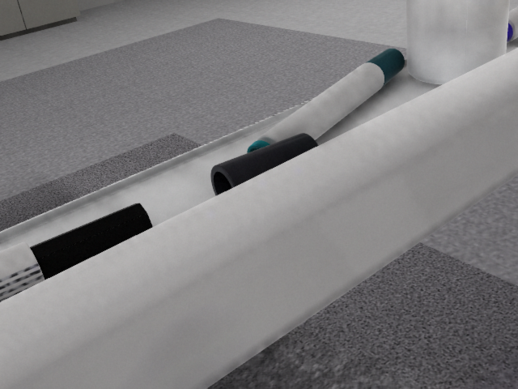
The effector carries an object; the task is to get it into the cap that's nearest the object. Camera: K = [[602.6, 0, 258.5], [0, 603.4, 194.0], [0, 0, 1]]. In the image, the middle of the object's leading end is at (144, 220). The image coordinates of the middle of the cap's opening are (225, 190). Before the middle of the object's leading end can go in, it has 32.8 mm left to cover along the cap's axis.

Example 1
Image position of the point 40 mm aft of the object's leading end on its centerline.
(31, 269)
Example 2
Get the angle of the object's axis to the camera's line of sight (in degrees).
73°
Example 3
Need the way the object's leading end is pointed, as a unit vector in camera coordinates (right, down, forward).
[0.81, -0.37, 0.46]
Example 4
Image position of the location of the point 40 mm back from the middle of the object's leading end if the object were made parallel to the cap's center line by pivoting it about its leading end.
(30, 268)
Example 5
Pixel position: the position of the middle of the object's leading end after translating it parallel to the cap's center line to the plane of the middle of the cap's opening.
(224, 186)
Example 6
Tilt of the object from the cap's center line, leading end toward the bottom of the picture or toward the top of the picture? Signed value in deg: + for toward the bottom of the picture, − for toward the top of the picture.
-1
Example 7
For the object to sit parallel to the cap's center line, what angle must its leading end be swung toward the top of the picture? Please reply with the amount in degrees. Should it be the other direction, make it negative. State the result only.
-1
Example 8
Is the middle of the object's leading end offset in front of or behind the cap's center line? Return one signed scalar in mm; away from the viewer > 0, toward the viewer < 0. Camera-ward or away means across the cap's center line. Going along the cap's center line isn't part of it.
-1.0
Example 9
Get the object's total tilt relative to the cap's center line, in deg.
1°
